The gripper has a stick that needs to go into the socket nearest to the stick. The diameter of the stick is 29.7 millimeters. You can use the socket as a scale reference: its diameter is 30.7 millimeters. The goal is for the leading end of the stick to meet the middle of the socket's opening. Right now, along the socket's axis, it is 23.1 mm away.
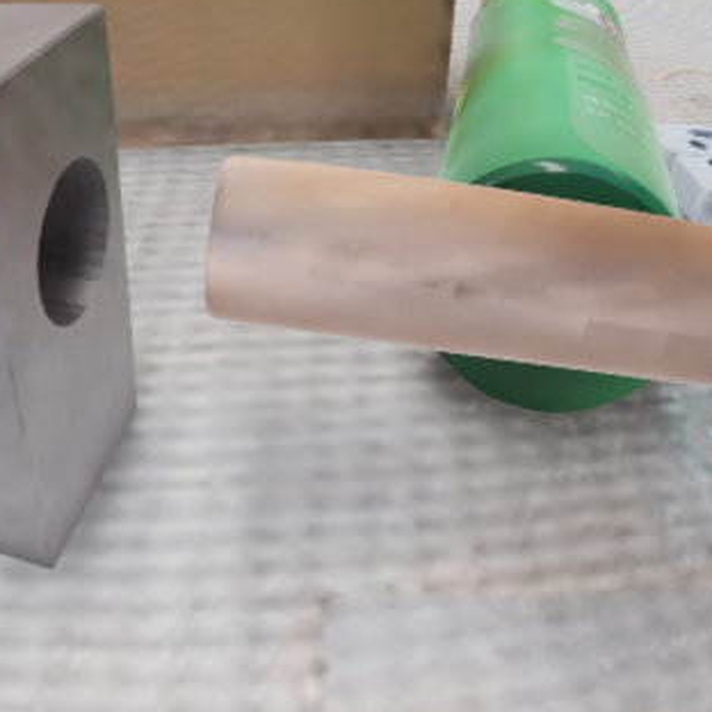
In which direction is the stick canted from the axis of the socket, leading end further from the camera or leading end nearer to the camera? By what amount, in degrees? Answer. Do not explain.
7° nearer
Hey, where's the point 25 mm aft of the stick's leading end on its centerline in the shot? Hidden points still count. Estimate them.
(356,253)
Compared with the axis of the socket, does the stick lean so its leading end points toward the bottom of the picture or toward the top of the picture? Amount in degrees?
1° down
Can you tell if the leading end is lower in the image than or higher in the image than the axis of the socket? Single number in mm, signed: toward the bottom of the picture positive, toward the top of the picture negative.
-4.6
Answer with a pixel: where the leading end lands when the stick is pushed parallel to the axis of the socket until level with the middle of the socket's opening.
(96,219)
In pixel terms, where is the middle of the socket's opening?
(76,242)
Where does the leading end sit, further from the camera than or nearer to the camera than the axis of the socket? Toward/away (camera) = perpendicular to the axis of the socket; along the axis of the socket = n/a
Further
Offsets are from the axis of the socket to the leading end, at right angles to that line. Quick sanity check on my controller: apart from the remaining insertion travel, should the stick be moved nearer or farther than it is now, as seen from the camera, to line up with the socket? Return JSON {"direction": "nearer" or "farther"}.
{"direction": "nearer"}
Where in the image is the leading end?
(216,235)
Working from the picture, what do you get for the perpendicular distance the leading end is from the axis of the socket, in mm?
9.2
